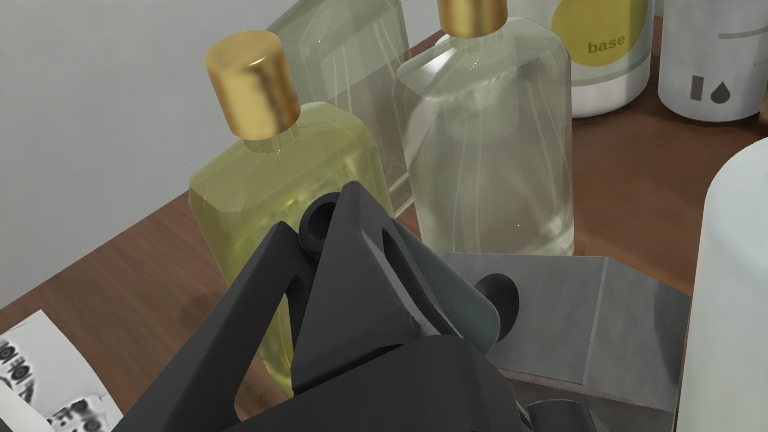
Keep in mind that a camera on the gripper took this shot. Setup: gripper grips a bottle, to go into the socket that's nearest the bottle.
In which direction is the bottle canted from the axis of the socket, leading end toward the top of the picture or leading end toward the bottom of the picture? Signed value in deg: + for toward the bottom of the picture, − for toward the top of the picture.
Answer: 11
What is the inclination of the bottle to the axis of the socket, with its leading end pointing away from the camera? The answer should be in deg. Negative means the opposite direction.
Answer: 15
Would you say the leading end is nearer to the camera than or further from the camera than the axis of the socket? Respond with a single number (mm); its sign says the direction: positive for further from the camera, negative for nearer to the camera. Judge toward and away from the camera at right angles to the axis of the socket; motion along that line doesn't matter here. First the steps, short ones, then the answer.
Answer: Leading end at [468, 331], socket at [490, 309]
Gap along the axis ≈ 13.3 mm
Pushed straight in, it lands at [496, 339]
Its miss has a component of 14.5 px nearer to the camera
Scale that way ≈ 2.15 px/mm
Offset = 14.5 / 2.15 = 6.7 mm
=> -6.7
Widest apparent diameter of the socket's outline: 74 px
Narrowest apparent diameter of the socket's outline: 53 px
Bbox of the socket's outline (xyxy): [463, 273, 518, 345]
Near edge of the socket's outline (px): [517, 317]
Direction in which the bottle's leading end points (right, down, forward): [0.52, 0.45, 0.73]
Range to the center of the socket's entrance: 25.7 cm
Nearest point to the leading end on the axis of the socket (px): [463, 299]
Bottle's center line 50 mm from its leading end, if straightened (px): [347, 292]
